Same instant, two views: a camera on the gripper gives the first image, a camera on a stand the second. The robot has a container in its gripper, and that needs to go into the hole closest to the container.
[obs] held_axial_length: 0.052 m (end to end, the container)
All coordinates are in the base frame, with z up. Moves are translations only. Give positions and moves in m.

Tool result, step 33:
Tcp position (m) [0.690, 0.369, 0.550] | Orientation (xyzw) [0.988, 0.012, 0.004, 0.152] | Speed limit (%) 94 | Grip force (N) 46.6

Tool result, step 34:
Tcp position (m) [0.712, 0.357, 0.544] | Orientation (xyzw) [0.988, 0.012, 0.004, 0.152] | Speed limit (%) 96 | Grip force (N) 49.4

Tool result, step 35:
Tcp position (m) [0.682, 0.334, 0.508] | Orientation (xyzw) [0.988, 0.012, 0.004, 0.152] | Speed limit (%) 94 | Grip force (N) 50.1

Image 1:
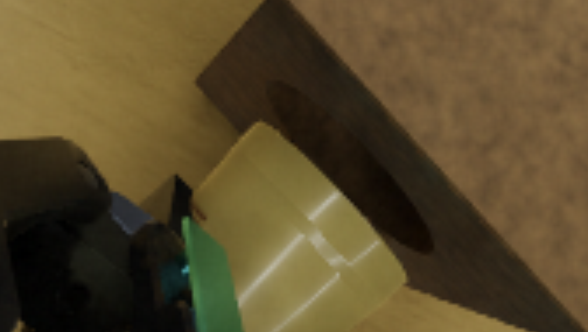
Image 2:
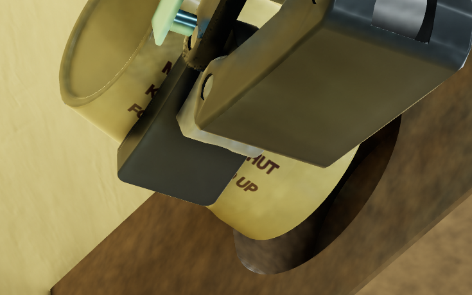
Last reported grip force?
50.1 N
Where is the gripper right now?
[0.682, 0.334, 0.508]
